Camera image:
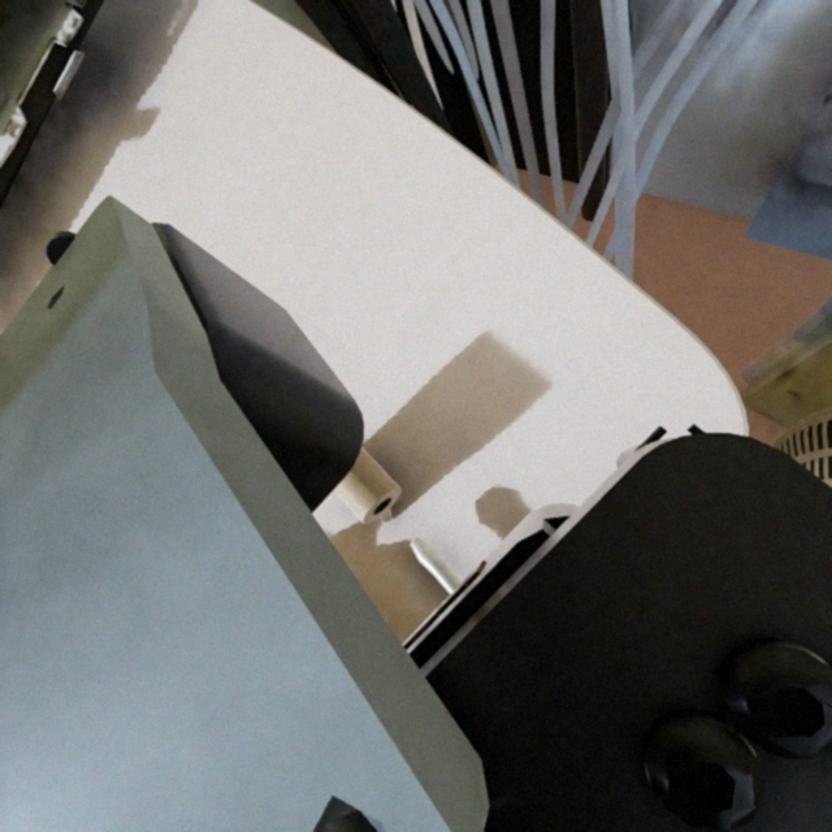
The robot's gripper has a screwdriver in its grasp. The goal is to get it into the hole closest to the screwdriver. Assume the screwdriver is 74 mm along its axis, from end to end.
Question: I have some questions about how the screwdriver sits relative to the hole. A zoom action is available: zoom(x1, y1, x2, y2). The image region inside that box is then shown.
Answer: zoom(330, 470, 460, 600)
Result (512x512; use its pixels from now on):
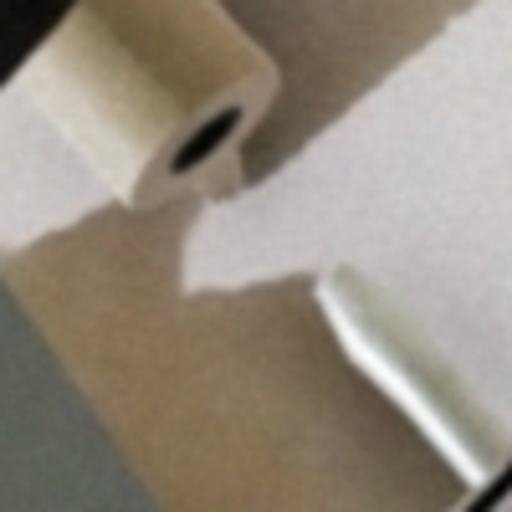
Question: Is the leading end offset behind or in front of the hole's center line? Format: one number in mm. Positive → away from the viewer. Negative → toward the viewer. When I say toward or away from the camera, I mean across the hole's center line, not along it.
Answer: 7
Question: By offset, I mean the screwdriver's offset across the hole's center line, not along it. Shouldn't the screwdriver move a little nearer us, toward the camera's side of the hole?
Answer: Yes
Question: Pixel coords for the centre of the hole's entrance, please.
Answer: (206, 140)
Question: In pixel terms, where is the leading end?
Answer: (331, 277)
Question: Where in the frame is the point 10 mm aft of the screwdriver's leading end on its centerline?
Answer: (426, 385)
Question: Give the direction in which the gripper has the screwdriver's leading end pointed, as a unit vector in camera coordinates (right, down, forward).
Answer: [-0.66, -0.65, 0.36]
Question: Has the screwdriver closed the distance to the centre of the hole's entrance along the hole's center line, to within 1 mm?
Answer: no
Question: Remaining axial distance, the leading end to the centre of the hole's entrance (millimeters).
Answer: 12 mm
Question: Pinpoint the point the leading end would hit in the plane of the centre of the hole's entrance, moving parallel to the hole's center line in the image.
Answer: (225, 159)
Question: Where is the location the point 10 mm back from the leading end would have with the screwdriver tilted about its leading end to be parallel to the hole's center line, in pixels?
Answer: (427, 384)
